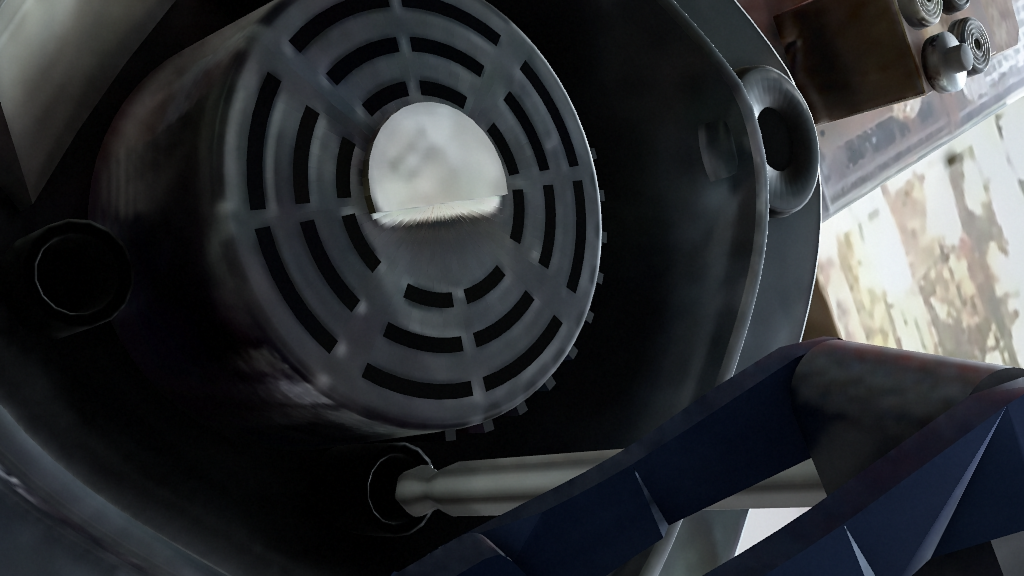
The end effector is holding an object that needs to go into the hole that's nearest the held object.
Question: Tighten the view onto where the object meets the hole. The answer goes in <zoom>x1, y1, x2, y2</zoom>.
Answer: <zoom>310, 346, 540, 576</zoom>
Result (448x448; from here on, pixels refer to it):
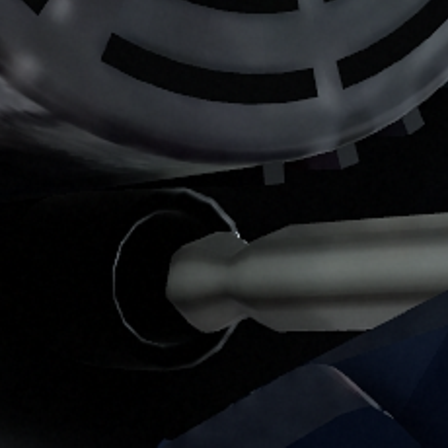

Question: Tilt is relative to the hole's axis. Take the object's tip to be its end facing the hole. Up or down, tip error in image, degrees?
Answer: Down 3°

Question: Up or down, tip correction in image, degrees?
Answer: Up 3°

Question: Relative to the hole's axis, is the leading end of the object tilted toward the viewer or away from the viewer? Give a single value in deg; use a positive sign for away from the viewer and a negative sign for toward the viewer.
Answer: -4

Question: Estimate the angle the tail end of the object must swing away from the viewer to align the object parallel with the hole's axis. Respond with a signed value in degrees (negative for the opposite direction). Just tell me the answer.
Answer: -4
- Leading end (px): (188, 282)
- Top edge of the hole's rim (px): (177, 208)
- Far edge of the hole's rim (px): (231, 280)
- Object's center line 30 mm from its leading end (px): (377, 273)
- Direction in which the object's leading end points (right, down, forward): [-0.69, 0.16, 0.70]
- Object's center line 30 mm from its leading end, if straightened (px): (359, 287)
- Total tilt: 5°
